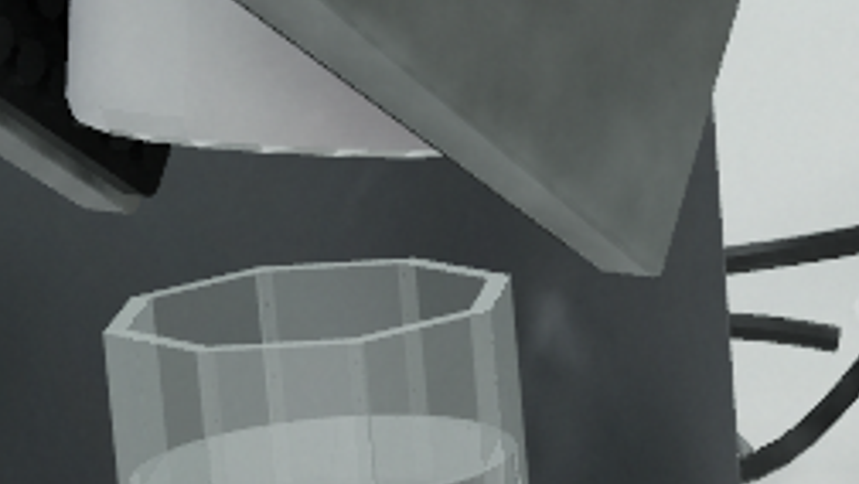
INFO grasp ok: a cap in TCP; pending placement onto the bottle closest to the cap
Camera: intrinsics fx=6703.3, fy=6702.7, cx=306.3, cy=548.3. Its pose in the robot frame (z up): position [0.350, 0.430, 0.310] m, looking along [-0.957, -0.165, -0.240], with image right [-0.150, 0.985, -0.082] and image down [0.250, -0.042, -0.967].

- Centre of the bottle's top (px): (305, 302)
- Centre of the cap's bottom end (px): (314, 136)
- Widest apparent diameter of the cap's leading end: 491 px
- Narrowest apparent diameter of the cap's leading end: 41 px
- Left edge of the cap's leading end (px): (67, 124)
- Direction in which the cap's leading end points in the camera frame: [-0.05, 0.99, 0.14]
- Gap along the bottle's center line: 11.0 mm
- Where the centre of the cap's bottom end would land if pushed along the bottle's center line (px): (327, 298)
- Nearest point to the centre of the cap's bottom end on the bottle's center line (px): (291, 141)
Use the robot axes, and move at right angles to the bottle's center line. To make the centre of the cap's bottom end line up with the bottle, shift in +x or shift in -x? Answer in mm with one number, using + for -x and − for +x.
-1.1
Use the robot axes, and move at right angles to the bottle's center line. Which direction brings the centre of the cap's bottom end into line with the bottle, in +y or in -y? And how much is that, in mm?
-y, 1.4 mm
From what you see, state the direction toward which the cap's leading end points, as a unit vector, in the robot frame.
[0.12, -0.11, -0.99]
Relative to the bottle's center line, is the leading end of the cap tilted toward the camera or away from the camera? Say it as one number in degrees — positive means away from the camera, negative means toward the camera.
-6
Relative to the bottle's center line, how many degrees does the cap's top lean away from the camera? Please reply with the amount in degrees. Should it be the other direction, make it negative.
6
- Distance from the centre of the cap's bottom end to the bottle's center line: 1.7 mm
